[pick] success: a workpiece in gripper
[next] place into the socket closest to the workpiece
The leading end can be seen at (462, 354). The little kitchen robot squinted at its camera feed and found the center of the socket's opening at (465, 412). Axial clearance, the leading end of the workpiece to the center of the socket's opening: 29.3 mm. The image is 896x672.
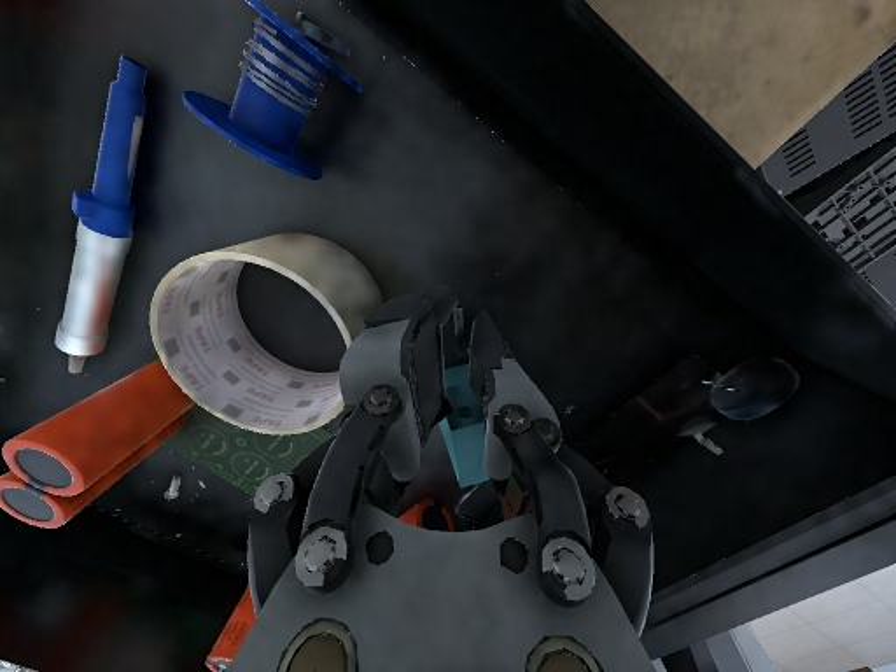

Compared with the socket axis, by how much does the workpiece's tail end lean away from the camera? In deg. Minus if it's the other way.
4
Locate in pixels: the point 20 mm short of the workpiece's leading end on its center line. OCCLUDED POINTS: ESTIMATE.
(457, 309)
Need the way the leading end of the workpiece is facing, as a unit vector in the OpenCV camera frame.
[0.11, 0.93, 0.34]
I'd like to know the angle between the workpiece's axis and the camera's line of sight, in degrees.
66°
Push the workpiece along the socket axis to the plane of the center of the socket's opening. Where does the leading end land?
(470, 410)
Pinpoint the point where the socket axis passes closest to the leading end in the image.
(457, 356)
